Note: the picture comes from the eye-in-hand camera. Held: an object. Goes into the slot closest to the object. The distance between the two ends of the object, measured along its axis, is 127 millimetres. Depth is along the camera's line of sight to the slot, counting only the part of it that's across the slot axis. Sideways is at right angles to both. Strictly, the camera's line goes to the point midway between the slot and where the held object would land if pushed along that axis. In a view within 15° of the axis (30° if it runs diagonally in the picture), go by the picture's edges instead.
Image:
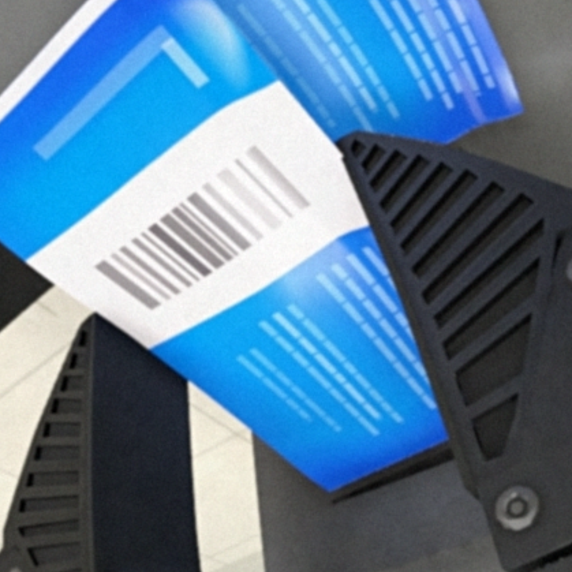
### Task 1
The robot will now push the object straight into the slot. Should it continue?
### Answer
Not yet. Swing the object's rear end 7 degrees toward the camera, pivoting on its leading end. Move the object 1.6 mm down in the image. Then push it straight in.
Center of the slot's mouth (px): (426, 462)
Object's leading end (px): (423, 451)
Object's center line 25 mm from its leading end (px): (374, 402)
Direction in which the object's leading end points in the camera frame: [0.54, 0.48, 0.69]
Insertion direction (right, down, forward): [0.49, 0.40, 0.77]
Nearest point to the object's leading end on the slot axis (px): (420, 456)
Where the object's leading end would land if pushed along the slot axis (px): (429, 456)
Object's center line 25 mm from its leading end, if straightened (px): (380, 411)
